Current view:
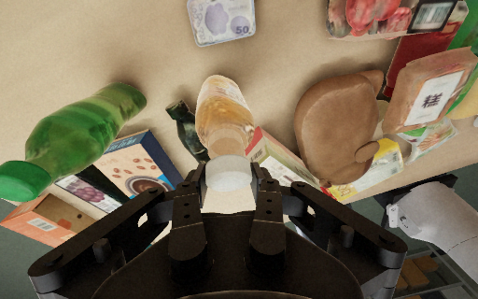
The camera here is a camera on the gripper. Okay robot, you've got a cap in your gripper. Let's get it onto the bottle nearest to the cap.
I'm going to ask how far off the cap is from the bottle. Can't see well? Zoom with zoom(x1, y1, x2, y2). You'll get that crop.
zoom(180, 110, 280, 210)
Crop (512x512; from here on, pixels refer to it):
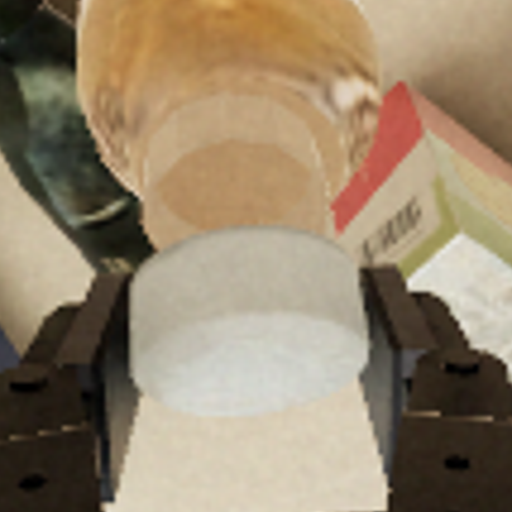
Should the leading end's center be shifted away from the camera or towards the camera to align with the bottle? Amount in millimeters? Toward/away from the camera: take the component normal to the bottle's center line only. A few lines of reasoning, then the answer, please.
Leading end at (244, 283), bottle at (237, 213)
Gap along the axis ≈ 9.0 mm
Pushed straight on, it lands at (241, 250)
Its miss has a component of 37.8 px away from the camera
Scale that way ≈ 4.45 px/mm
Offset = 37.8 / 4.45 = 8.5 mm
Final answer: towards, 8.5 mm
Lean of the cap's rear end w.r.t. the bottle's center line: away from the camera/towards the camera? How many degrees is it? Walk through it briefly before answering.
Leading end at (244, 283)
10 mm back along its center line: (249, 336)
If it were straight, that would be at (247, 323)
The difference has a component of 15.5 px away from the camera
At about 4.41 px/mm, that's 15.5 / 4.41 = 3.5 mm
Its rear end leans asin(3.5 / 10) = 20° that way, so its leading end points towards the camera
Final answer: away, 20°
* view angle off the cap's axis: 61°
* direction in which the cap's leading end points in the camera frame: [-0.12, -0.83, 0.55]
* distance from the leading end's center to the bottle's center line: 8.5 mm
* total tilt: 21°
